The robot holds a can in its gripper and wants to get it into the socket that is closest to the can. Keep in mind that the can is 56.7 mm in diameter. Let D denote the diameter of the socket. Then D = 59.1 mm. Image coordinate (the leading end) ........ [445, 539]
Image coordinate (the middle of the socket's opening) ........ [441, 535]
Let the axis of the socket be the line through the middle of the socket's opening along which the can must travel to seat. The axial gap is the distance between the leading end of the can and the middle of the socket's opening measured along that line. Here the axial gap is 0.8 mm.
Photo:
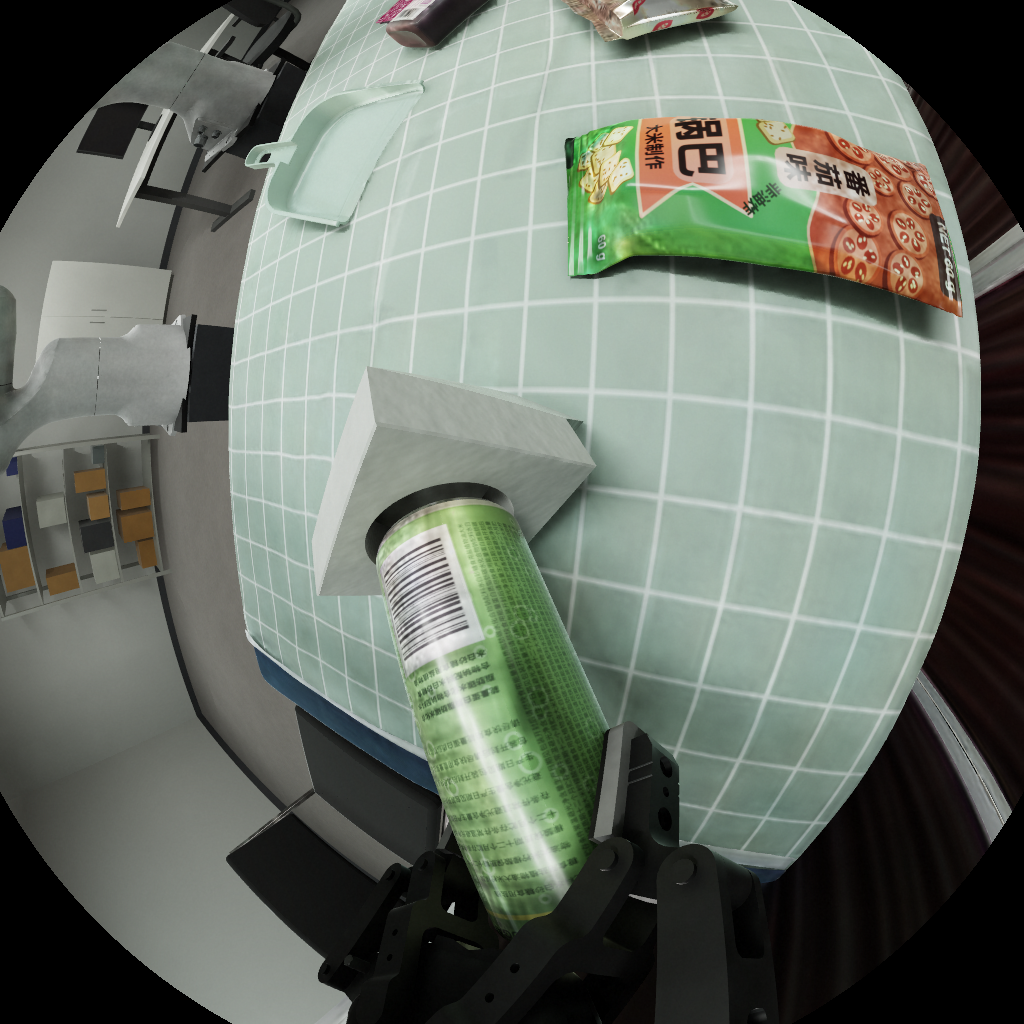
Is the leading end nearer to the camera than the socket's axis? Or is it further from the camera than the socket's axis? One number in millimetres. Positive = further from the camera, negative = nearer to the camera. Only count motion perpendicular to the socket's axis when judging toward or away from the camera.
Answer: 3
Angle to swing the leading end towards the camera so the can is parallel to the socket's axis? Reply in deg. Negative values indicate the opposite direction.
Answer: -1
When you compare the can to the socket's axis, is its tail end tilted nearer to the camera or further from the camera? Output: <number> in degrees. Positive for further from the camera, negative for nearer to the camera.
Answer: 1
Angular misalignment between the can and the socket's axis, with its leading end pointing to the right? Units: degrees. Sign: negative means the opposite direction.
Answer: 0
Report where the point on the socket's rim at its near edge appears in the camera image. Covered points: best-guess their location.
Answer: [426, 487]
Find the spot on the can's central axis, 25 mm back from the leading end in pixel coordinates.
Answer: [463, 596]
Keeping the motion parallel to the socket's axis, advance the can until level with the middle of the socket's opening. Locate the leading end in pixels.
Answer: [444, 538]
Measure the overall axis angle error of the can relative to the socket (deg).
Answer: 1
